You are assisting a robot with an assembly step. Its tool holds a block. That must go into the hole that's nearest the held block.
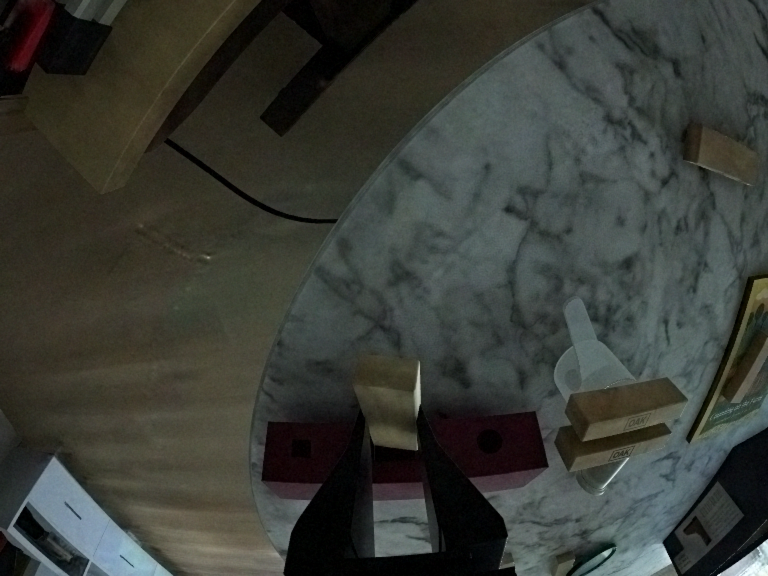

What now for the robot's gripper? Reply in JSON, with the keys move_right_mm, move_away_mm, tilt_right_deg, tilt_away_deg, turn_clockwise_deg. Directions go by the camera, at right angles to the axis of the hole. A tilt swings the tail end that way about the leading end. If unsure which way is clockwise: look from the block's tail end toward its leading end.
{"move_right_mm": 0.3, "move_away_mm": -1.9, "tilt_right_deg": 5, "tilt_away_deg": 2, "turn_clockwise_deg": -12}
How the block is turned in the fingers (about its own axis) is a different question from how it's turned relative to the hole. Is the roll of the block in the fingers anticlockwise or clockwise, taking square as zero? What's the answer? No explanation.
Clockwise
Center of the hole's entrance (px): [396, 448]
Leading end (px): [397, 436]
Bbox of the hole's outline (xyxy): [373, 434, 420, 461]
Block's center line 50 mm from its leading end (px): [390, 399]
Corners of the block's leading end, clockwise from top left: [378, 422], [421, 427], [417, 451], [373, 445]
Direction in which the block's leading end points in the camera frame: [0.09, 0.67, 0.73]
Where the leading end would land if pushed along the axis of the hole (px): [396, 445]
